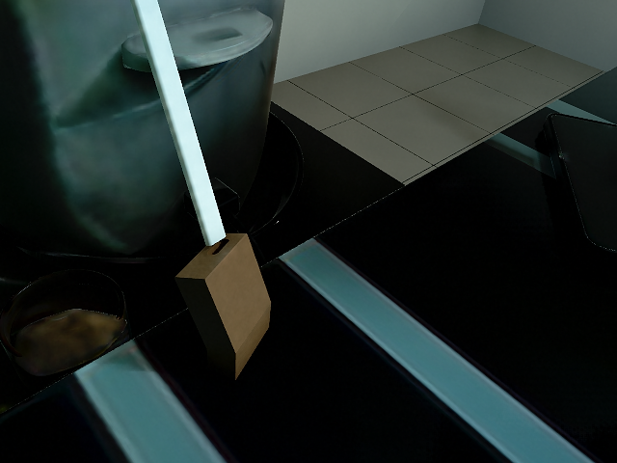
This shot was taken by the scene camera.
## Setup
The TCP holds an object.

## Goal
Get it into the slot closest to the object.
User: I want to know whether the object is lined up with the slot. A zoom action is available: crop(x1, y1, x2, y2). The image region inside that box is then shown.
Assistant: crop(160, 170, 270, 280)
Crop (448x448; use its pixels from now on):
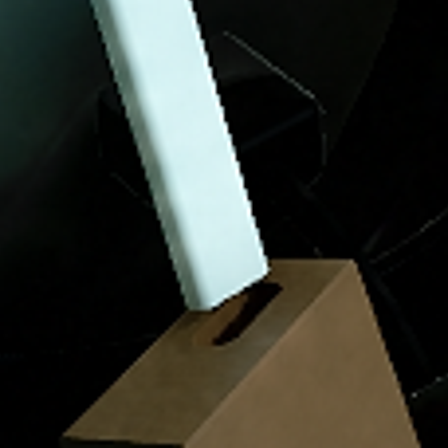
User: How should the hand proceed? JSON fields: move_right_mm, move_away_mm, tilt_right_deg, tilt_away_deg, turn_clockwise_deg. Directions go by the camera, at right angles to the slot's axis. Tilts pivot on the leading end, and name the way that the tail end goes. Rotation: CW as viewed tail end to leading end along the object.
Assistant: {"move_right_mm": -0.1, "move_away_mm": 0.5, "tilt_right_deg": -4, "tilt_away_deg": -6, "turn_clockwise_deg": -11}
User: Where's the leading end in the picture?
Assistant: (228, 288)
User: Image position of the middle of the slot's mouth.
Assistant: (236, 313)
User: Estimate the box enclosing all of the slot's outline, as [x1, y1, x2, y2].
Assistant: [191, 282, 281, 346]
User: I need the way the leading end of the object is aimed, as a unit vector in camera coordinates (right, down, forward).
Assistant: [0.20, 0.90, 0.38]
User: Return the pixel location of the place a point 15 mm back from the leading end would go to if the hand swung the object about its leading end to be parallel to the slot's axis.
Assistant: (166, 128)
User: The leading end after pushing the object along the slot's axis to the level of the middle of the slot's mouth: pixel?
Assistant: (238, 315)
